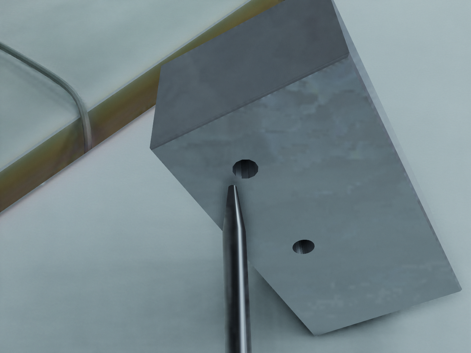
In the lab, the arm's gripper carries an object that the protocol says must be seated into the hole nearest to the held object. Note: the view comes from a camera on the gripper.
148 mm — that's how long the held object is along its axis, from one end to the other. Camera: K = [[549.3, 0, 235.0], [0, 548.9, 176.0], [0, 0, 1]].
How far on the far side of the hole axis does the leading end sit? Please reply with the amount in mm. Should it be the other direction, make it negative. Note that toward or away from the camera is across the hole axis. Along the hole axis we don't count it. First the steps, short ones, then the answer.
Leading end at (232, 187), hole at (245, 169)
Gap along the axis ≈ 1.4 mm
Pushed straight in, it lands at (232, 183)
Its miss has a component of 13.2 px away from the camera
Scale that way ≈ 3.5 px/mm
Offset = 13.2 / 3.5 = 3.8 mm
Answer: 3.8
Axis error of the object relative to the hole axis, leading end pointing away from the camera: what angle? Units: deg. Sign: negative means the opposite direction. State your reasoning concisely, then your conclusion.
If it were straight, the object would be seen about 44° from end-on
It's seen about 55° from end-on
Its back end leans 55 - 44 = 11° away from the camera, so its leading end points towards the camera
Answer: -11
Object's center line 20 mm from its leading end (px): (235, 273)
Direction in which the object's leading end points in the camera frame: [-0.03, -0.80, 0.59]
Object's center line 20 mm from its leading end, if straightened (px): (234, 262)
